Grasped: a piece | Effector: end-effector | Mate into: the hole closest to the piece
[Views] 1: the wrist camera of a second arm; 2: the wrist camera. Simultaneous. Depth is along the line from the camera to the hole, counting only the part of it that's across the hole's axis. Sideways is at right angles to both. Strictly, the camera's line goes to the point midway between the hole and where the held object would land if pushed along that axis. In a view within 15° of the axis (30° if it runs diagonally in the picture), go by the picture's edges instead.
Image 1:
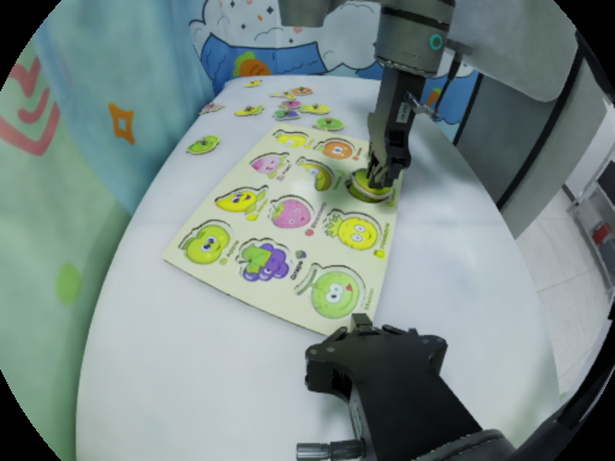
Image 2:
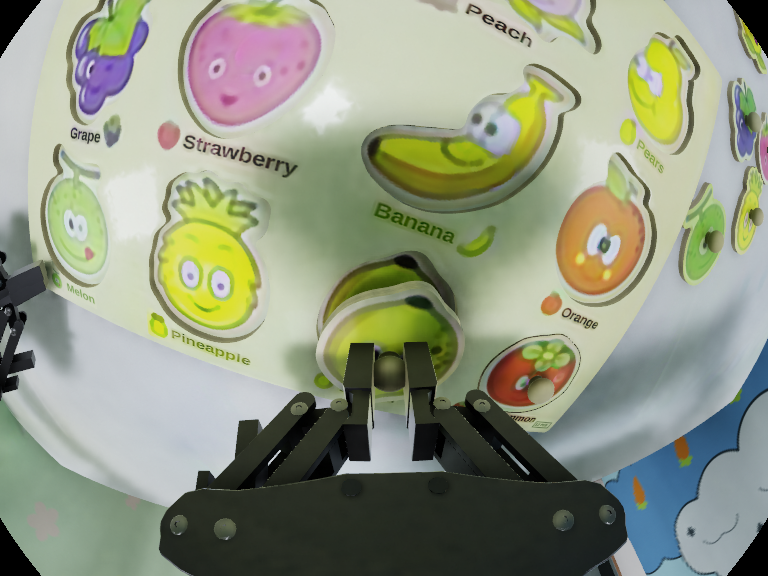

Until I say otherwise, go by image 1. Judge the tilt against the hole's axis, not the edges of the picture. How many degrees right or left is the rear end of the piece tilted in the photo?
10° right.
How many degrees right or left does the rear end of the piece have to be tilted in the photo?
10° left.
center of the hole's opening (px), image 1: [367, 188]
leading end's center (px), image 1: [371, 184]
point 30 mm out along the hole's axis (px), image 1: [372, 170]
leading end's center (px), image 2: [389, 349]
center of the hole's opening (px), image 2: [388, 328]
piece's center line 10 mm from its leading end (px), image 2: [390, 372]
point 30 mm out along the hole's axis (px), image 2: [395, 388]
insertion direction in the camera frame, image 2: [-0.06, -0.44, 0.90]
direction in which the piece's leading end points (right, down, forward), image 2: [-0.01, -0.58, 0.81]
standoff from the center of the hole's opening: 8 mm
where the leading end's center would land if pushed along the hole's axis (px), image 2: [388, 335]
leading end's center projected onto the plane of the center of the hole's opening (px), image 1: [369, 188]
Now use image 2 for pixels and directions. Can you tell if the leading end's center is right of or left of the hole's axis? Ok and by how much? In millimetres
0 mm
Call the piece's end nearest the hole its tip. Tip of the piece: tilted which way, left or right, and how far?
4° to the right
